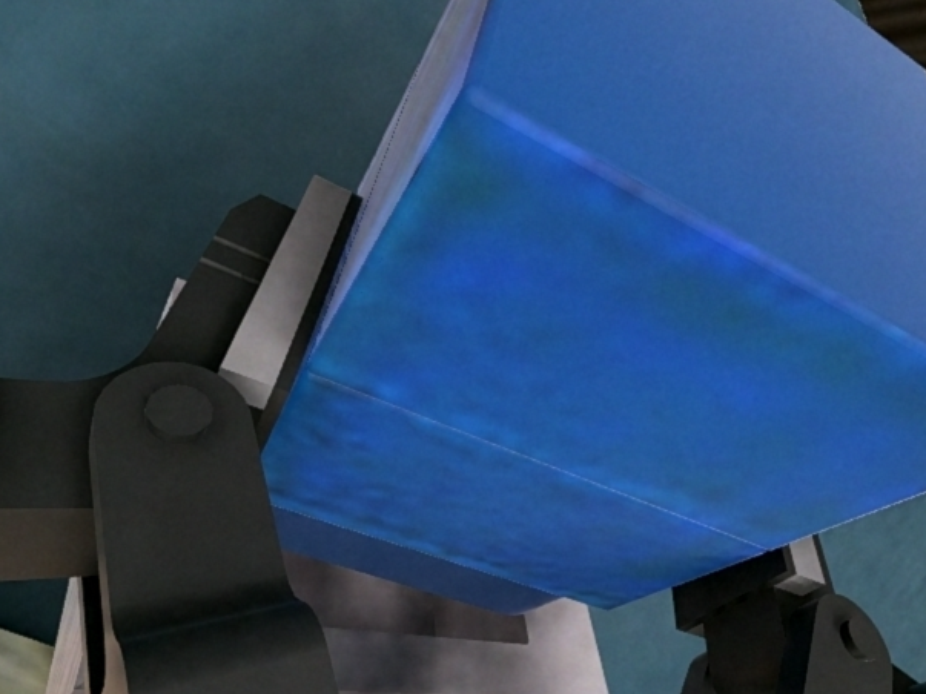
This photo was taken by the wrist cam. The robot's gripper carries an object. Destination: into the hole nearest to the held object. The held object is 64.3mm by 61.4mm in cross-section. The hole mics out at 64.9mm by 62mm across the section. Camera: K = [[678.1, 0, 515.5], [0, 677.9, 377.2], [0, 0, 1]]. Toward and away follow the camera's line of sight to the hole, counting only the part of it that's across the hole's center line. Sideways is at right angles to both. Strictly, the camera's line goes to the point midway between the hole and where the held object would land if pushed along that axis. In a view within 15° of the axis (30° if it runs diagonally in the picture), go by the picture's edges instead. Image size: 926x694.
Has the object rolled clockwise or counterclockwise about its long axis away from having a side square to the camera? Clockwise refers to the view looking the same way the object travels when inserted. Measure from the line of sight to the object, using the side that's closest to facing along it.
counterclockwise
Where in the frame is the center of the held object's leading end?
(427, 441)
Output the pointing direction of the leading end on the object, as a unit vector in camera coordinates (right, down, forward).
[-0.48, 0.46, 0.74]
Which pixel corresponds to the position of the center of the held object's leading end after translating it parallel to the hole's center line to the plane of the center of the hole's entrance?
(386, 489)
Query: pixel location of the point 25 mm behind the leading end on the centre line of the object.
(482, 385)
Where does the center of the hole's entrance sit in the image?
(385, 493)
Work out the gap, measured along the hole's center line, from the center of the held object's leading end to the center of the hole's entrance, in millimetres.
18.9 mm
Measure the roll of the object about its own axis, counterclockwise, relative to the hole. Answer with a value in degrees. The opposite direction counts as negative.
-11
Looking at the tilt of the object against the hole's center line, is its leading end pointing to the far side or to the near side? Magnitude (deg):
far side, 14°
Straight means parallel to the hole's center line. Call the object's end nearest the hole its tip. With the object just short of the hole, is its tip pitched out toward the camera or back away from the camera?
Back away from the camera
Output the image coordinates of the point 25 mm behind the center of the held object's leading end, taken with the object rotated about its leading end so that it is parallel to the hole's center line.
(493, 364)
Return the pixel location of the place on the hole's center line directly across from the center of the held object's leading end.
(426, 444)
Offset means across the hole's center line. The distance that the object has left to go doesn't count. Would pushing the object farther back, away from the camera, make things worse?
Yes
